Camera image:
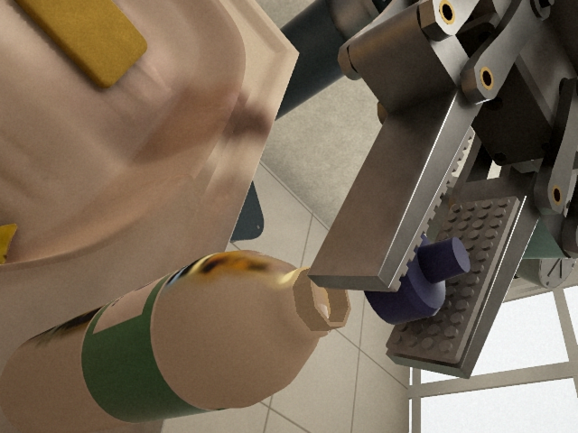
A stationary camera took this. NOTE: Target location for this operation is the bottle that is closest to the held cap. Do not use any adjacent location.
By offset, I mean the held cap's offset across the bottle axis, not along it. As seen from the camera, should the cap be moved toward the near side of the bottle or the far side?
far
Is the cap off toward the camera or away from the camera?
toward the camera
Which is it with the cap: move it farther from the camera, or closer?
Move it farther from the camera, 2.3 mm.
